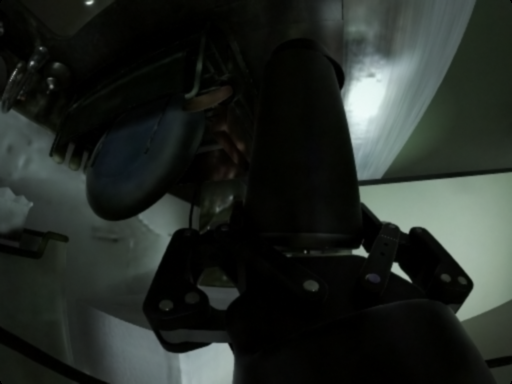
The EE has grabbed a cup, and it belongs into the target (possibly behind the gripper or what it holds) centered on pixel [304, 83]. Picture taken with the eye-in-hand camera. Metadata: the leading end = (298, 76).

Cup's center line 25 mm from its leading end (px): (300, 94)
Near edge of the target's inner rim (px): (298, 54)
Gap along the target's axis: 3 mm
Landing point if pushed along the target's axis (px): (298, 74)
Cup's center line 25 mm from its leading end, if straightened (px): (301, 94)
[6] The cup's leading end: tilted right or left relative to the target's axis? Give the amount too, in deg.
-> 4° right
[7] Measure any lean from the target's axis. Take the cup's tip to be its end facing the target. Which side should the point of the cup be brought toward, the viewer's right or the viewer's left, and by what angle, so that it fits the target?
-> The viewer's left, 4°
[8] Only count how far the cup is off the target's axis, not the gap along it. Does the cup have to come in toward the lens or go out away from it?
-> out
